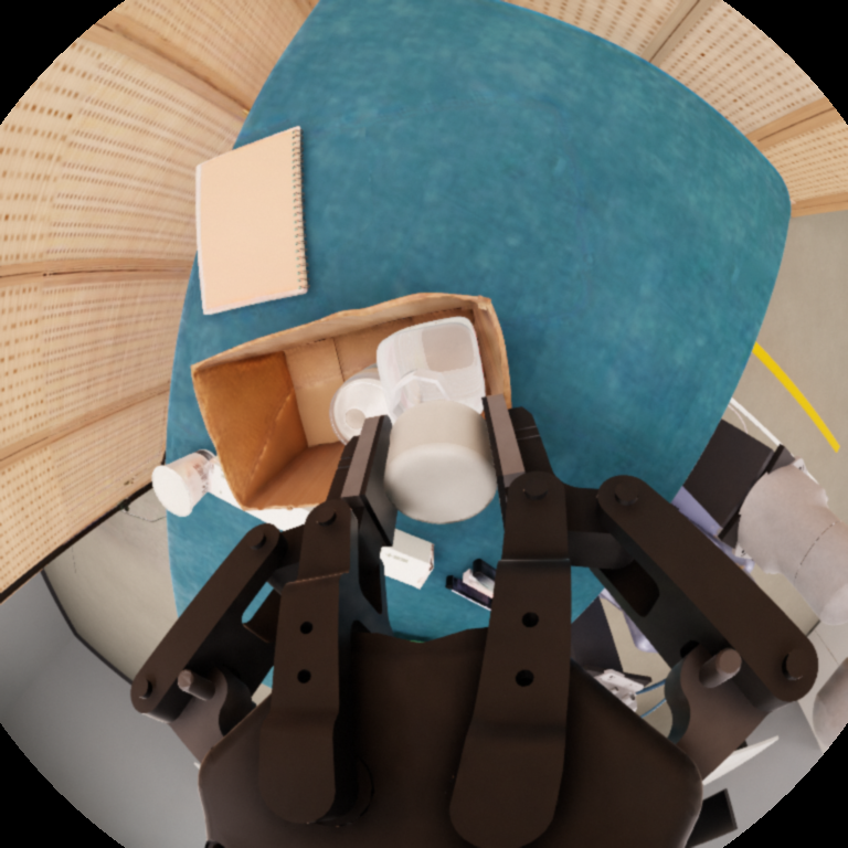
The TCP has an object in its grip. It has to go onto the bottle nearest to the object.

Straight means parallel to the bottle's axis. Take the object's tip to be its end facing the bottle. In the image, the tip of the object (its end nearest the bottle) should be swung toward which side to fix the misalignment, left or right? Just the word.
right

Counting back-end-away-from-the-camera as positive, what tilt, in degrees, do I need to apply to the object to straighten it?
-16 degrees

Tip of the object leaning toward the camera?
Yes

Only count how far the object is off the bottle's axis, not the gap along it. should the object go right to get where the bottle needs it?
no

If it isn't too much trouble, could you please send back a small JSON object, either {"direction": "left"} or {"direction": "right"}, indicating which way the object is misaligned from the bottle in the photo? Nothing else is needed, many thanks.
{"direction": "right"}

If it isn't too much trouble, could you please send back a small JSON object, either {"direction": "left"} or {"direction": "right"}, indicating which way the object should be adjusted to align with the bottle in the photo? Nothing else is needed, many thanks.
{"direction": "left"}
